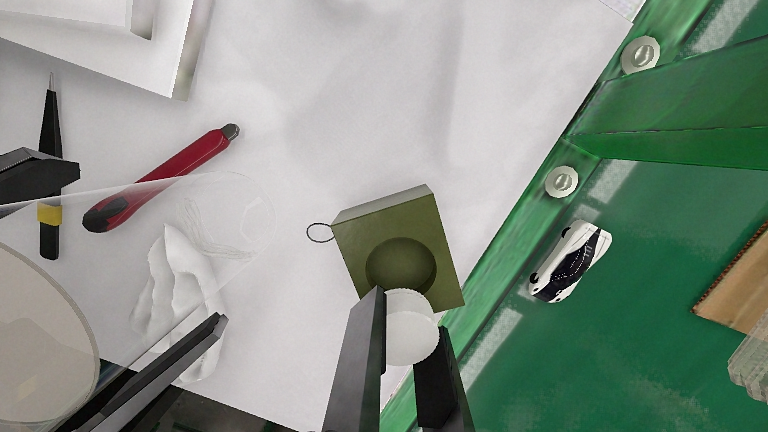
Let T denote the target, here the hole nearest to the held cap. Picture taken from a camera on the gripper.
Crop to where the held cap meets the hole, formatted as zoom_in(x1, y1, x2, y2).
zoom_in(290, 170, 510, 390)
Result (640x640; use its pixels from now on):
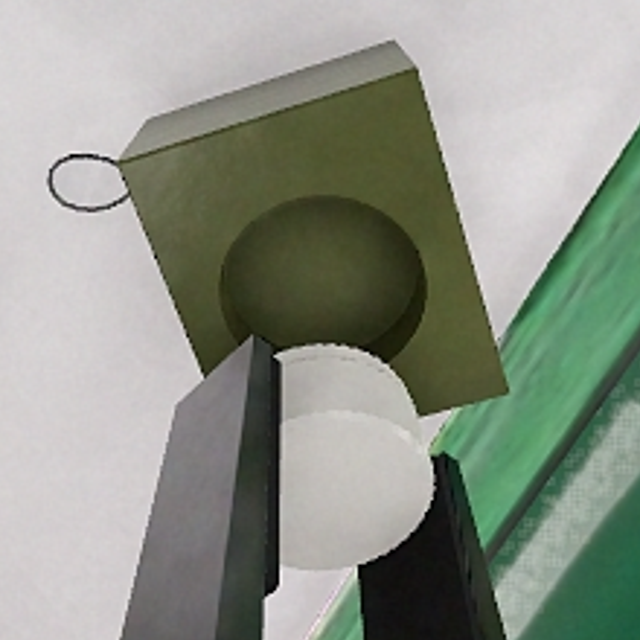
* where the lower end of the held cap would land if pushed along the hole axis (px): [314, 390]
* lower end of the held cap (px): [316, 422]
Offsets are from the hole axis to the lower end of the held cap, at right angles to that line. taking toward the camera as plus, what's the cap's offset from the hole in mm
-23 mm
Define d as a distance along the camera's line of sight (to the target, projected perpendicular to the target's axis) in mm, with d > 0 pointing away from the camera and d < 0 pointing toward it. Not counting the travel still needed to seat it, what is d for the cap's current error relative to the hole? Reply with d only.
23
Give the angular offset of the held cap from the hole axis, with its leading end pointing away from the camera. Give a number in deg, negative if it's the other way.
-7
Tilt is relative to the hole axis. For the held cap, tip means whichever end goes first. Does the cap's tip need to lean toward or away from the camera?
It needs to lean away from the camera.
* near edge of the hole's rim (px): [317, 195]
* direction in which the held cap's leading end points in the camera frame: [-0.07, -0.38, 0.92]
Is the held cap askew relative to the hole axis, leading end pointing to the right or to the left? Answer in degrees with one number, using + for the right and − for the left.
-5
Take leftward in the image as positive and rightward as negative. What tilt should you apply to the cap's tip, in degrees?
-5°
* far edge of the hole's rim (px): [327, 383]
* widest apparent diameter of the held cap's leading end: 193 px
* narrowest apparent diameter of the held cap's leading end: 148 px
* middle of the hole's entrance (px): [322, 292]
